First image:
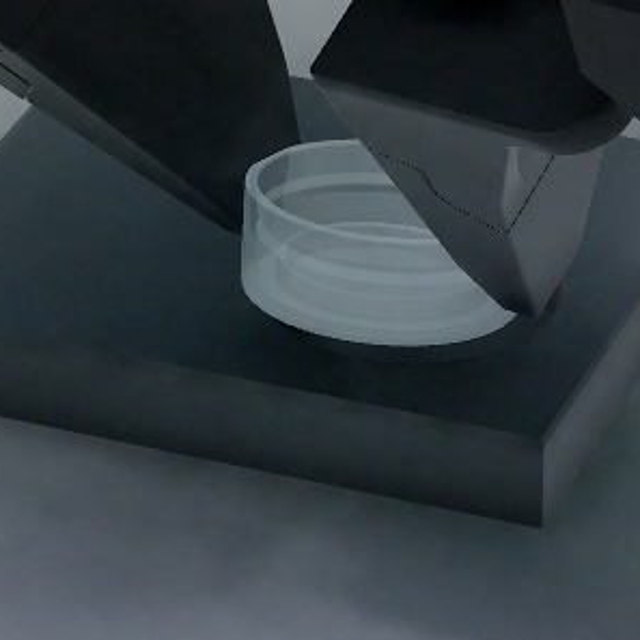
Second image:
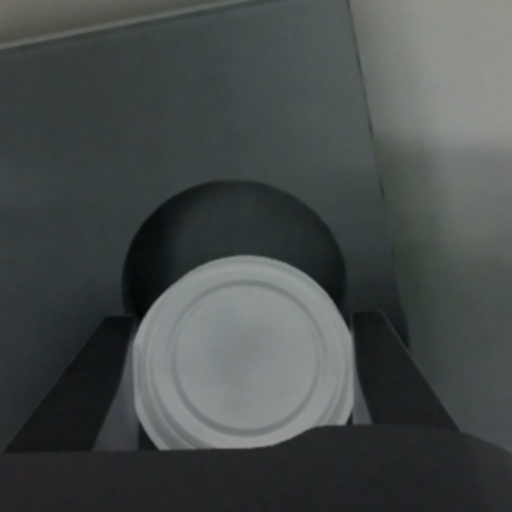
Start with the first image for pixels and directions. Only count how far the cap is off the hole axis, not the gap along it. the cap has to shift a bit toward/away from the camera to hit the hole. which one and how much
away, 8.6 mm
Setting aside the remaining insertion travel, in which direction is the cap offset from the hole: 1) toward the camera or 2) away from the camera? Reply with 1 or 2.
1
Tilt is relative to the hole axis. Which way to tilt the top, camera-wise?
Toward the camera.
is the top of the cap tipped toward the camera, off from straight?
no
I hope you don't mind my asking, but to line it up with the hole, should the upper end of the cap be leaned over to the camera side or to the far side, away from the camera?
Camera side
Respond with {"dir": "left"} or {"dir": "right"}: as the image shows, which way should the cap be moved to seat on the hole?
{"dir": "right"}
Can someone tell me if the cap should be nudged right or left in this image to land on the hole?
It should be nudged right.
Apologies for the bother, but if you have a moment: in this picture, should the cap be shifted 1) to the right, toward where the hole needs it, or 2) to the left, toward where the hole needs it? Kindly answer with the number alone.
1
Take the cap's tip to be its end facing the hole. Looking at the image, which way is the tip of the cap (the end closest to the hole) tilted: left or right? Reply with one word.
left
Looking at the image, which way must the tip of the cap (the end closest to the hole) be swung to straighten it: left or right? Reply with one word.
right
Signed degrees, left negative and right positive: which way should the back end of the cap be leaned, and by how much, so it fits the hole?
-4°
